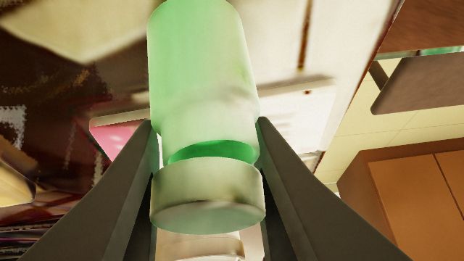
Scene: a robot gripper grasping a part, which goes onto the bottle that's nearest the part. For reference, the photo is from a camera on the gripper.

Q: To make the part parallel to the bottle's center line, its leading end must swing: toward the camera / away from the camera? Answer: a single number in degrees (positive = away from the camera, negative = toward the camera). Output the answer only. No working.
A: -1

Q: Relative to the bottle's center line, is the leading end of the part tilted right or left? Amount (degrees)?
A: 5° right

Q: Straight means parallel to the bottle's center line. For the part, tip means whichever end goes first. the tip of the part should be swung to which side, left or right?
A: left

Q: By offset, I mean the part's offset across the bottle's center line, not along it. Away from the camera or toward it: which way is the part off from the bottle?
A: away

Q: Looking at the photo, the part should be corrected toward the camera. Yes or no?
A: Yes

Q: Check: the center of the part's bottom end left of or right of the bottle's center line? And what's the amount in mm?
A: 2 mm left

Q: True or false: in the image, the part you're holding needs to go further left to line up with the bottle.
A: False
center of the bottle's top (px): (212,161)
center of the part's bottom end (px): (207,180)
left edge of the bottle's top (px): (162,168)
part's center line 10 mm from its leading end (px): (208,216)
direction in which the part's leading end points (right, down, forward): [-0.06, -0.86, 0.51]
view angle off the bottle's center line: 65°
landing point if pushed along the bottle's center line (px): (206,174)
